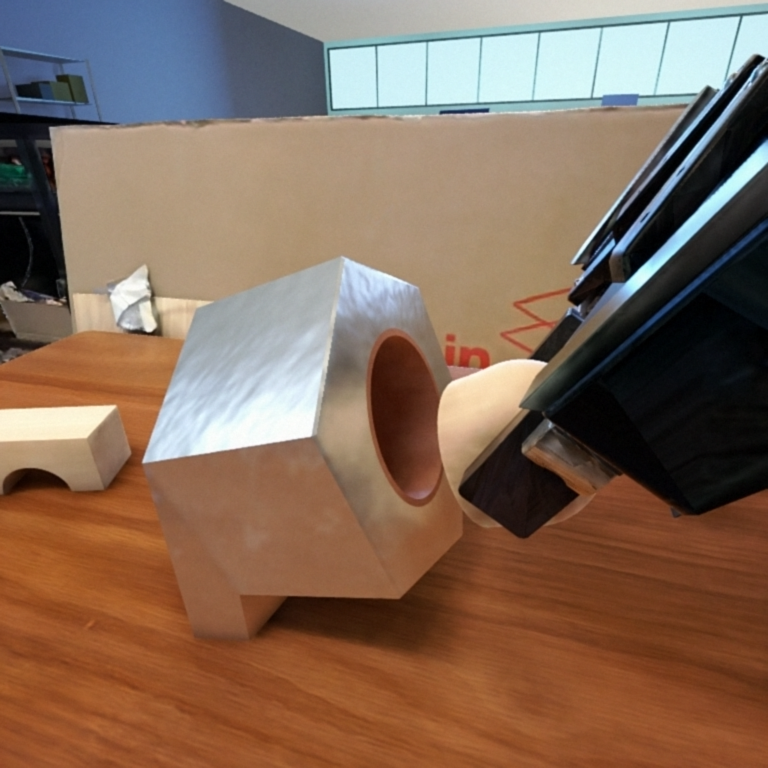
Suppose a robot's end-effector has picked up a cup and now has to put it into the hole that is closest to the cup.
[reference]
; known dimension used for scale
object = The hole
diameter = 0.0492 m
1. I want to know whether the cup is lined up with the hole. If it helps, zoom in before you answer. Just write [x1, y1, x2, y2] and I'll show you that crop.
[230, 220, 660, 650]
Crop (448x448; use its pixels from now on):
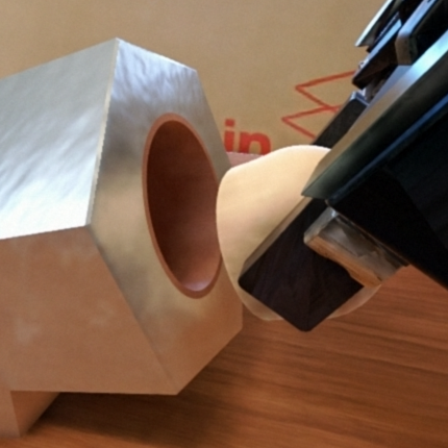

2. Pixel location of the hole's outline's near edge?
[148, 204]

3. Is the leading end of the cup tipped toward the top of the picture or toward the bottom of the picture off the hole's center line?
down

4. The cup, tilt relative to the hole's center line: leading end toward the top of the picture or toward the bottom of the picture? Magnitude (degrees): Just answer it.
down, 5°

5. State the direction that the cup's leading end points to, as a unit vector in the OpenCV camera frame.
[-0.80, 0.26, 0.55]

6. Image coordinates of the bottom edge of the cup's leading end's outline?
[274, 318]

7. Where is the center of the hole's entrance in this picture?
[189, 203]

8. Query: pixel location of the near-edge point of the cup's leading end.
[219, 250]

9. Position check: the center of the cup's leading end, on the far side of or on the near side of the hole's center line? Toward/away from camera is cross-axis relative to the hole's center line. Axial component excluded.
far side

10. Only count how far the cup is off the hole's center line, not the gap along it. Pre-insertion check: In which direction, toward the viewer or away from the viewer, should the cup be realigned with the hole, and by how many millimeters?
Toward the viewer, 15.0 mm

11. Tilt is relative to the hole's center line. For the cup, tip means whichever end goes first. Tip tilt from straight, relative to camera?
7° away from the camera.

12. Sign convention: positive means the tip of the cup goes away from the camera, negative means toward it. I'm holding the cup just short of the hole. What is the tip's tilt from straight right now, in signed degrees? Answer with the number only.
7

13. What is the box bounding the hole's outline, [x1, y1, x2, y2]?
[146, 120, 222, 290]

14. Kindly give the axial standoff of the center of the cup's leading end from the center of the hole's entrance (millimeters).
13.1 mm

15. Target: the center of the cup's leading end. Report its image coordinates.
[255, 240]

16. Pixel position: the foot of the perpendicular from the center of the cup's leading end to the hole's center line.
[232, 196]
